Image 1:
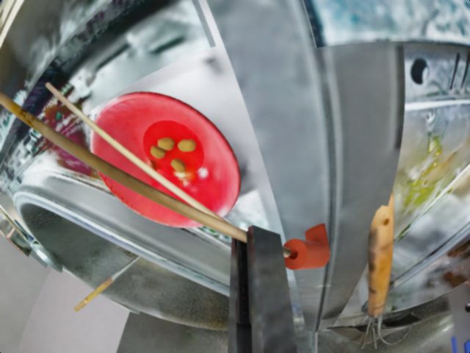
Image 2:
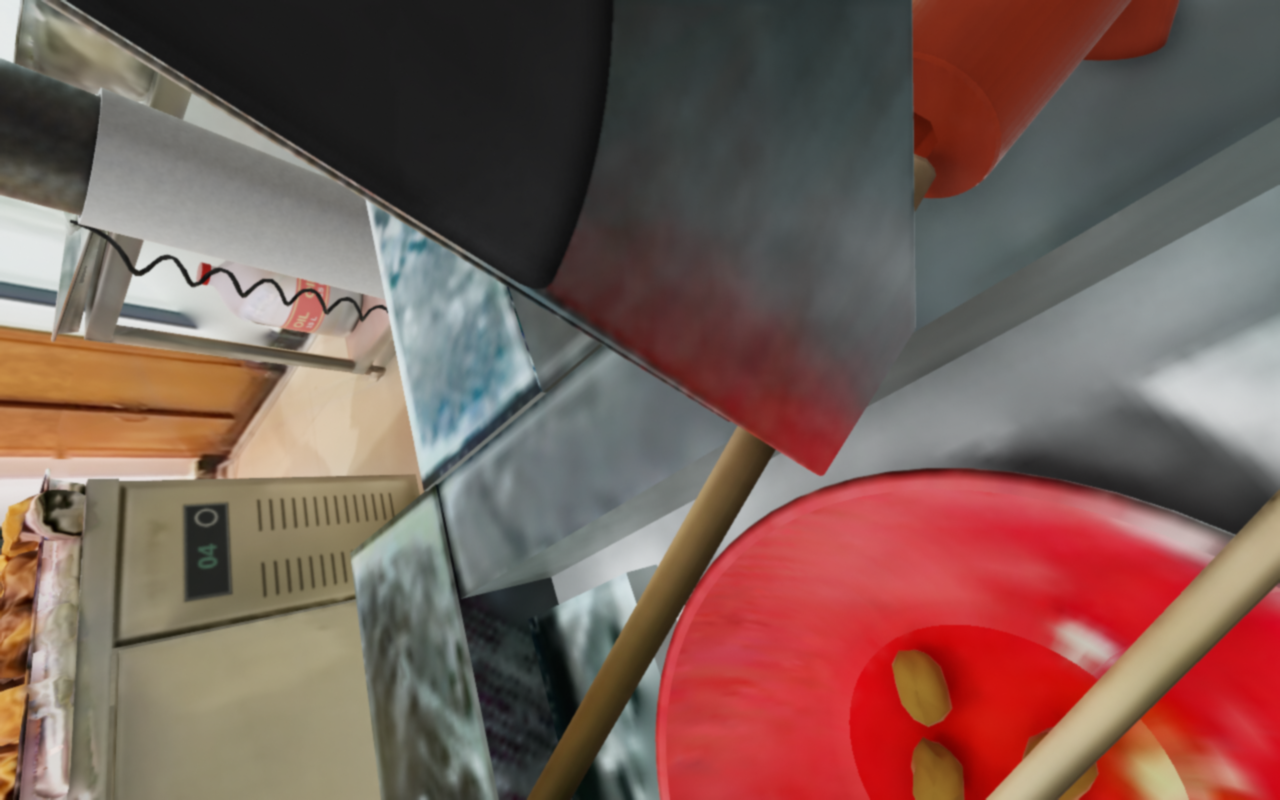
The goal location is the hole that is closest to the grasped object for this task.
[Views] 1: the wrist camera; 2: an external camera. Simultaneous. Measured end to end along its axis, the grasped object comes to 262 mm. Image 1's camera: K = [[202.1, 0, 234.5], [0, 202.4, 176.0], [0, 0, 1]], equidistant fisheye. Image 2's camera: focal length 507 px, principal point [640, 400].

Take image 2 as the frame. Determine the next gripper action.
Swing the grasped object's tail end 11° left and 10° closer to the camera, pivoting on its leading end. Move the grasped object 2.9 mm left. Then guide it straight in.
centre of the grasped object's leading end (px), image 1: [288, 253]
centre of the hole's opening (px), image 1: [293, 254]
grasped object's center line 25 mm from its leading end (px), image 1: [262, 243]
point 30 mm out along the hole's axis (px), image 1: [266, 252]
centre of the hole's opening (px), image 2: [908, 134]
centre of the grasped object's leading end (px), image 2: [914, 162]
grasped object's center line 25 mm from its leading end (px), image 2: [816, 332]
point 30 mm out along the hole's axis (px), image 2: [764, 308]
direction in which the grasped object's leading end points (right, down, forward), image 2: [0.47, -0.87, -0.12]
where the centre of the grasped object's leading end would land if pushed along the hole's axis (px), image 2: [926, 148]
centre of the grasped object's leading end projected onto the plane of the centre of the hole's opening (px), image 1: [289, 253]
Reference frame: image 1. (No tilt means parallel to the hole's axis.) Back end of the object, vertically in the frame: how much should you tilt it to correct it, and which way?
11°, down
